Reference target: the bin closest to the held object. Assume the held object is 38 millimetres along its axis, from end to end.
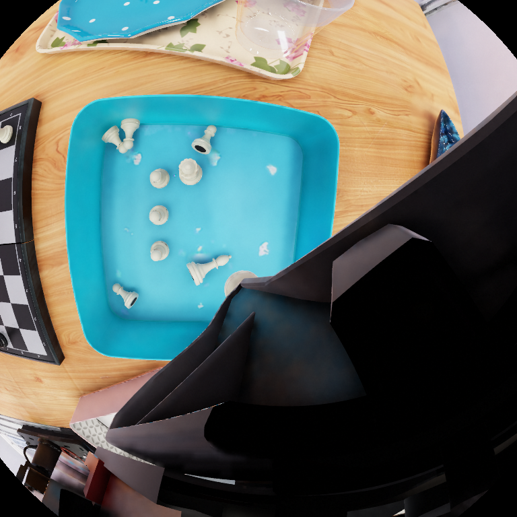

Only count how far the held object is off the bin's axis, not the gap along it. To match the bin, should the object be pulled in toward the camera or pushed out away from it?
Pulled in
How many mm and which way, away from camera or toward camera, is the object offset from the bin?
27.6 mm away from the camera.
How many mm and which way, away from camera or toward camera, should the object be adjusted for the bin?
27.6 mm toward the camera.
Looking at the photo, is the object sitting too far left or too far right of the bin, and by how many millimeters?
Too far right, 16.9 mm
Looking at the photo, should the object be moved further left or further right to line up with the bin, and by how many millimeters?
Further left, 16.9 mm
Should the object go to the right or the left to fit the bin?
It should go to the left.
